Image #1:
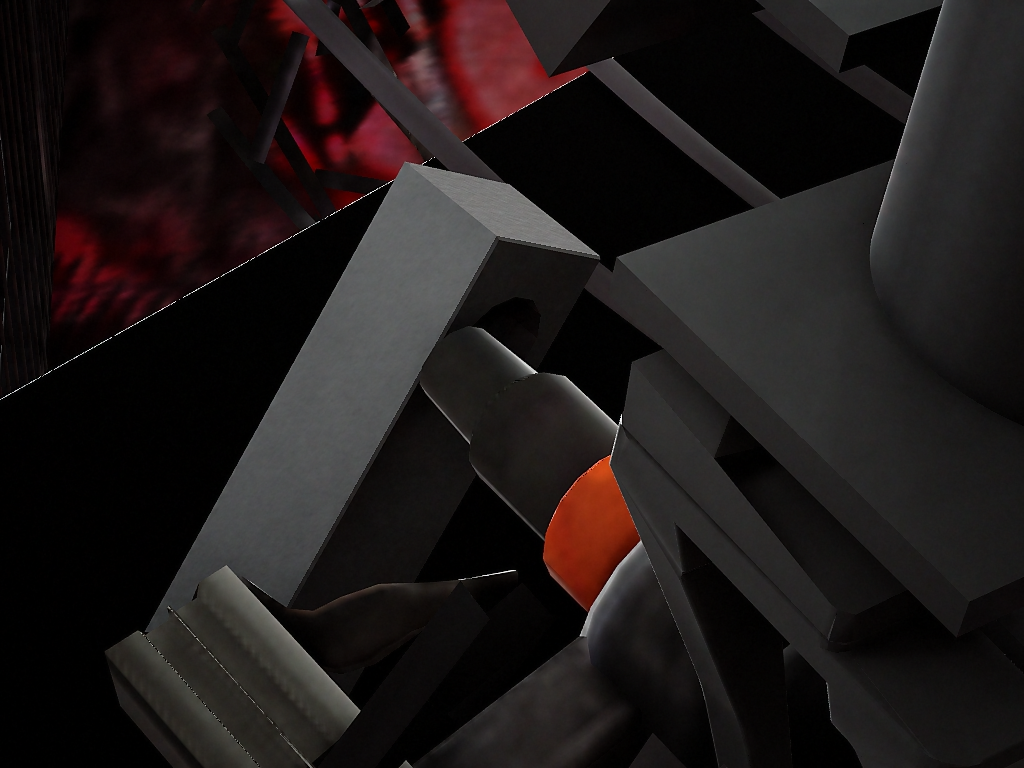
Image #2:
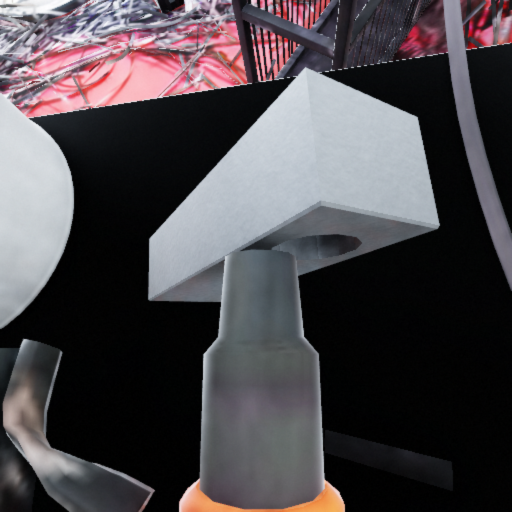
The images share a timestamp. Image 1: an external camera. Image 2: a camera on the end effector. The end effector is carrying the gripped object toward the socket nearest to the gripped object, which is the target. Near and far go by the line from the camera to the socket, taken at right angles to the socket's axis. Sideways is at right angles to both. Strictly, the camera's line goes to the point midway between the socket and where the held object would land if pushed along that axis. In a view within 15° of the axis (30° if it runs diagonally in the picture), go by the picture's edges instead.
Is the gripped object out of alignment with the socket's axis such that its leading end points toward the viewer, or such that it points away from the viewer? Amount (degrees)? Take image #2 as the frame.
0 deg
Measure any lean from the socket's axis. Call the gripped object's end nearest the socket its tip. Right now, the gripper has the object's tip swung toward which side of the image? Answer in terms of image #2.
Right
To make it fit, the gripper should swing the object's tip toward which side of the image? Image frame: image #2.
Left
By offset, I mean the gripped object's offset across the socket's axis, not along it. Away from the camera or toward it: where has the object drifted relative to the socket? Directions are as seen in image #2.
Toward it
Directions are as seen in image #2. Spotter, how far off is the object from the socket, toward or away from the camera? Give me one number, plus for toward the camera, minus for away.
+4.9 mm
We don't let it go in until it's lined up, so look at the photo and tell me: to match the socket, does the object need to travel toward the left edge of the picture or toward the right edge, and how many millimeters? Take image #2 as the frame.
Toward the right edge, 11.1 mm
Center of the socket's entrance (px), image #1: (497, 345)
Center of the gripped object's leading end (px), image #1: (454, 361)
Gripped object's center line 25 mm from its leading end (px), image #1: (549, 452)
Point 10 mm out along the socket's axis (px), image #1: (536, 378)
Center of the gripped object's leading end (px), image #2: (260, 258)
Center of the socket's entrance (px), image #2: (315, 248)
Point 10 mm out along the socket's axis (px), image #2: (320, 296)
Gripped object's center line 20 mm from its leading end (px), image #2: (261, 365)
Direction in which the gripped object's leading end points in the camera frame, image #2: [0.00, -0.97, 0.25]
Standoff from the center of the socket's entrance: 2.4 mm
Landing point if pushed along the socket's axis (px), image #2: (259, 247)
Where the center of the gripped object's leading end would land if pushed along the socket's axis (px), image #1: (445, 353)
